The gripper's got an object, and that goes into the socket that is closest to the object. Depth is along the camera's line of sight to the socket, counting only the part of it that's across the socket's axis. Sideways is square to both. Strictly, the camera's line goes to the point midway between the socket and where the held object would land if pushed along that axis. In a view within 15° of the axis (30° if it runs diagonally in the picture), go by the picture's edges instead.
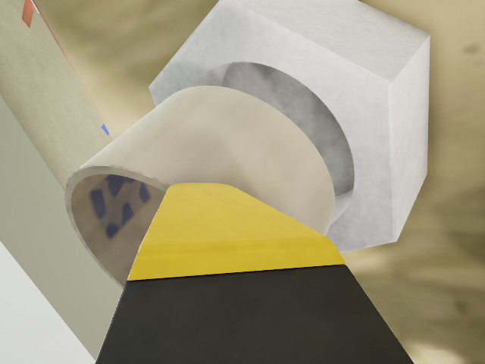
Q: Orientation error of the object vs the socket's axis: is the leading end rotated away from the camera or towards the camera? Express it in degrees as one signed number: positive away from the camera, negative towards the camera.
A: +1
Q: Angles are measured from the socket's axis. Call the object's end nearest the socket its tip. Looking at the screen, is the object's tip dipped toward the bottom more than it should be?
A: No
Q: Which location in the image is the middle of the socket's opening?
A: (260, 157)
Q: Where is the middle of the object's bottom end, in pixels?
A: (235, 180)
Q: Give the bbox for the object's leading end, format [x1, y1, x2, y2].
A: [151, 85, 335, 252]
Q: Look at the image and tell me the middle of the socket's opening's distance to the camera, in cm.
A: 16.8 cm
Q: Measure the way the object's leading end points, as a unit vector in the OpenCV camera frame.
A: [0.46, -0.60, 0.65]
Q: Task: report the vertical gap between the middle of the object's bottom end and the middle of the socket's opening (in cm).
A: 1.91 cm
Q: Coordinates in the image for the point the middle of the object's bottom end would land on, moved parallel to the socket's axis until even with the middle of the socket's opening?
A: (259, 156)
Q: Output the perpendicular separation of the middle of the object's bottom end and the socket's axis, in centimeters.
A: 0.04 cm
